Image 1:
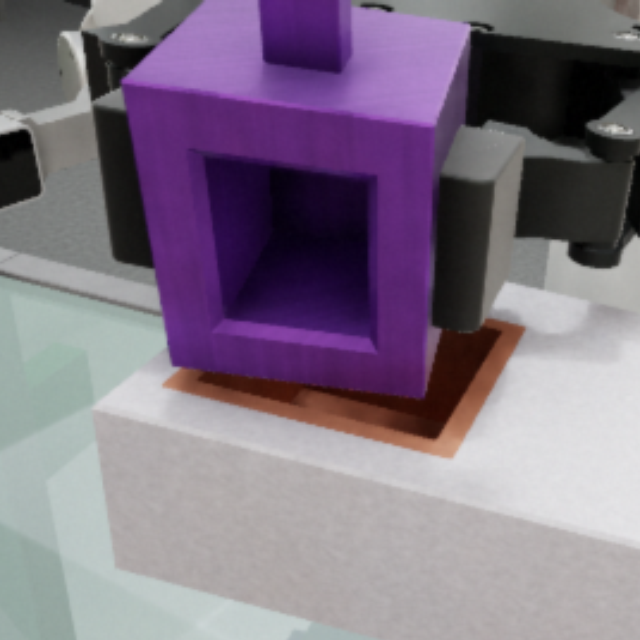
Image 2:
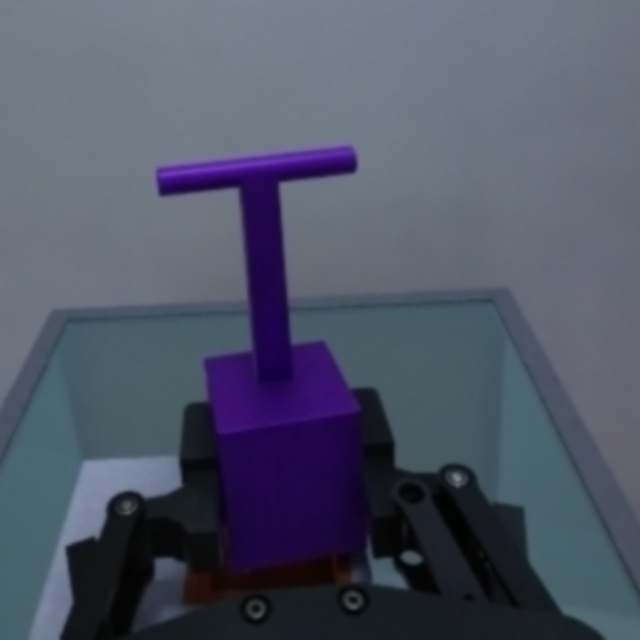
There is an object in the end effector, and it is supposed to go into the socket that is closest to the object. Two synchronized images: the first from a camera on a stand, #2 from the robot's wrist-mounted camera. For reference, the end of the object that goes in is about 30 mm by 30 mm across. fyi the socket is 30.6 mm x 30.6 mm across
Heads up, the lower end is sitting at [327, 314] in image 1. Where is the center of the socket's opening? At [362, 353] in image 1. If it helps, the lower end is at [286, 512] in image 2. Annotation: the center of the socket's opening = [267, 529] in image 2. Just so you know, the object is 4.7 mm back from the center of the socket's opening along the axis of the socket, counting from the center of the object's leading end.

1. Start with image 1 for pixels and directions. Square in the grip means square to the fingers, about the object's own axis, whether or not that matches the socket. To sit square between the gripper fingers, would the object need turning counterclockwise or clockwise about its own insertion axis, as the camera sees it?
Clockwise
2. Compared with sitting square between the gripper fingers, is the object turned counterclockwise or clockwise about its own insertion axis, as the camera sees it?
Counterclockwise
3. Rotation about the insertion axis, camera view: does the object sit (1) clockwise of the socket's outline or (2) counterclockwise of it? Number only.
2
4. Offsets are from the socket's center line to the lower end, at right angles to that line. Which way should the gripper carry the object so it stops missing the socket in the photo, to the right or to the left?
It should carry it to the right.
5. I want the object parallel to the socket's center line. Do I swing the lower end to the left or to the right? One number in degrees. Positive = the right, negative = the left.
-3
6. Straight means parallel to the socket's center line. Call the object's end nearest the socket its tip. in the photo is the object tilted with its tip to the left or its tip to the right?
right
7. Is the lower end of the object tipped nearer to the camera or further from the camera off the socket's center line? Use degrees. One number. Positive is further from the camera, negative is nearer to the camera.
7
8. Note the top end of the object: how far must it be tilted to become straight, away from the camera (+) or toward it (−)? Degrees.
7°
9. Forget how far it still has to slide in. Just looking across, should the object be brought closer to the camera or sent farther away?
closer
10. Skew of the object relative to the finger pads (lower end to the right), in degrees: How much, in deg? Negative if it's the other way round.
0
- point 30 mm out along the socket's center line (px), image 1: [370, 126]
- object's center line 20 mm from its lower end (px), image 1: [320, 170]
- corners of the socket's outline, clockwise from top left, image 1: [195, 380], [303, 283], [502, 330], [436, 440]
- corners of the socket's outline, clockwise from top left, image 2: [207, 480], [327, 475], [338, 586], [196, 592]
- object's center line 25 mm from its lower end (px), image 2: [278, 417]
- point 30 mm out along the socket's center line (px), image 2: [257, 427]
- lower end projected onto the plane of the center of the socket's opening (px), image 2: [287, 526]
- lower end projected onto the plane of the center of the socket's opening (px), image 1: [326, 346]
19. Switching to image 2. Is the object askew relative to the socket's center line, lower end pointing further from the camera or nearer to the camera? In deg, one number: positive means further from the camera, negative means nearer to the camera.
-7
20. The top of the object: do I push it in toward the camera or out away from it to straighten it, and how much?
In toward the camera, 7 degrees
